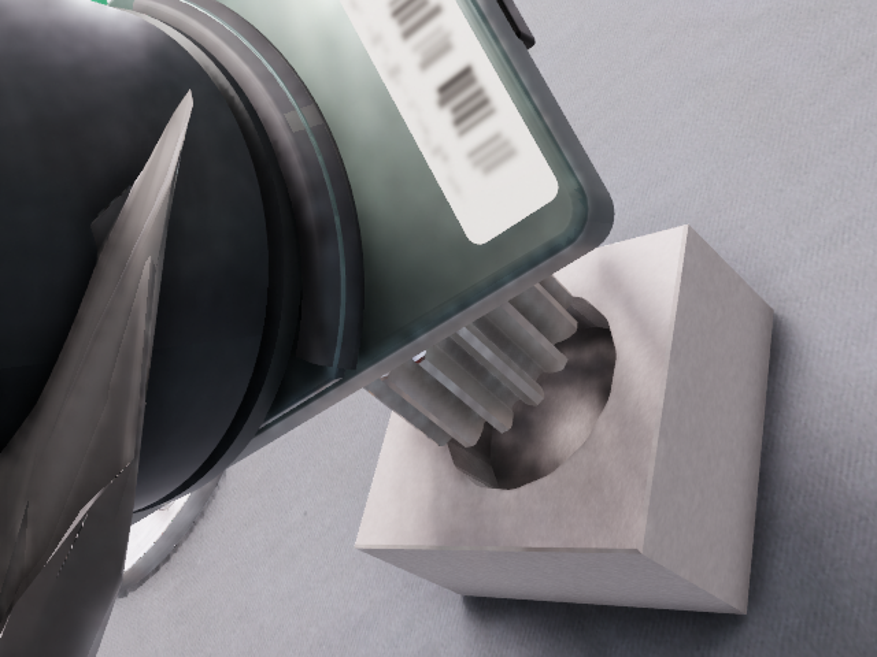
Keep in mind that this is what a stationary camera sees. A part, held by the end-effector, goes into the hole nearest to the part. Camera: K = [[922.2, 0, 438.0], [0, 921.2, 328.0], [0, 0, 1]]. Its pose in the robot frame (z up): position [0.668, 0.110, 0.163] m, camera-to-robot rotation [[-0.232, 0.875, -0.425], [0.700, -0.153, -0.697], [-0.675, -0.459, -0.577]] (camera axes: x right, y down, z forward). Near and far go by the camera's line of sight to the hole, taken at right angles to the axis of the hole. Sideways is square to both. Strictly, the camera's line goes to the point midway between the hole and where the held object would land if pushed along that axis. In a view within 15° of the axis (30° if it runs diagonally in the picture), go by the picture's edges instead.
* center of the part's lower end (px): (492, 359)
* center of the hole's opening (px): (524, 388)
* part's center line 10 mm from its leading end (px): (462, 332)
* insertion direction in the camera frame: [0.68, 0.46, 0.58]
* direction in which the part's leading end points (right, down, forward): [0.64, 0.56, 0.53]
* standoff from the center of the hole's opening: 5.4 mm
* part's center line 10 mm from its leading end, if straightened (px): (460, 337)
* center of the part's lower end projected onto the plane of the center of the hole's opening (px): (508, 370)
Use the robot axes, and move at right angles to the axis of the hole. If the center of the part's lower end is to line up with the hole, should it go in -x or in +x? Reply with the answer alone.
+x
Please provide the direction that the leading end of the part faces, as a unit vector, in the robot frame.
[0.12, -0.01, -0.99]
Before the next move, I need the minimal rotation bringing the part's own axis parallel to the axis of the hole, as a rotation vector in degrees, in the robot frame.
[0, 7, 0]
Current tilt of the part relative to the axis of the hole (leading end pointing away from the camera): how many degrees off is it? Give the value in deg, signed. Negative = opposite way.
-3
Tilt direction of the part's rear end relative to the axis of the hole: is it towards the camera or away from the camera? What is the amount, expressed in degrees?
away, 3°
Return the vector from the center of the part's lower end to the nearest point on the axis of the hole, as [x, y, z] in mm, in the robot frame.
[4.8, 5.7, 0.0]
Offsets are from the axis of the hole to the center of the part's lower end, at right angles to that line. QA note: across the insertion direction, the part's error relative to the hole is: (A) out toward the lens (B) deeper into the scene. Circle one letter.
B
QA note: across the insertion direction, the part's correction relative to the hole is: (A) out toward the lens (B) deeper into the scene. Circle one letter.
A
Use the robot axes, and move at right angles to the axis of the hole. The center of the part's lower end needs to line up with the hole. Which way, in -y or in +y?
+y
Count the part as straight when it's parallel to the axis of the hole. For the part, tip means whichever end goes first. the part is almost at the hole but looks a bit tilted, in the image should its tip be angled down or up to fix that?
its tip should be angled up.
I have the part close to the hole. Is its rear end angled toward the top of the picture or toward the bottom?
Top
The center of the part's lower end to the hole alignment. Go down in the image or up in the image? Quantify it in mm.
down, 1.1 mm
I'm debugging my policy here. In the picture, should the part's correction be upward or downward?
Downward
